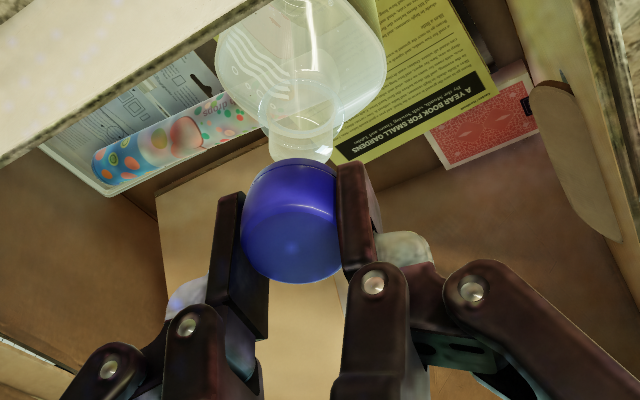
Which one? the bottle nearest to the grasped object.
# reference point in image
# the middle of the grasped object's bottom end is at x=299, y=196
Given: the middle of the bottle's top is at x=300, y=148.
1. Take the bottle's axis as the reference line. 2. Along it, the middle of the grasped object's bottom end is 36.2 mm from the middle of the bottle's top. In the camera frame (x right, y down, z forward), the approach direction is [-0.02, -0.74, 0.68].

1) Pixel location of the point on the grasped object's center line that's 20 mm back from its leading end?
x=296, y=245
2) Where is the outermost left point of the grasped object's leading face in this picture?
x=249, y=195
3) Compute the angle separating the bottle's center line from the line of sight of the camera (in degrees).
42 deg
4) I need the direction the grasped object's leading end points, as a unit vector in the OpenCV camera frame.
[0.00, -0.63, 0.78]
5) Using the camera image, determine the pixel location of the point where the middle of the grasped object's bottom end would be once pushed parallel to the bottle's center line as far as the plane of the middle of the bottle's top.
x=300, y=118
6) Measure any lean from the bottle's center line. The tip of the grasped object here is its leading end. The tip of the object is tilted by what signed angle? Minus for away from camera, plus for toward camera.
-8°
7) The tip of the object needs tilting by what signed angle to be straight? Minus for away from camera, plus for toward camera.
+8°
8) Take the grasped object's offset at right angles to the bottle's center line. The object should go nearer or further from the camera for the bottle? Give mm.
Further, 13.7 mm.
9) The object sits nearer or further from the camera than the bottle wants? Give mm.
Nearer, 13.7 mm.
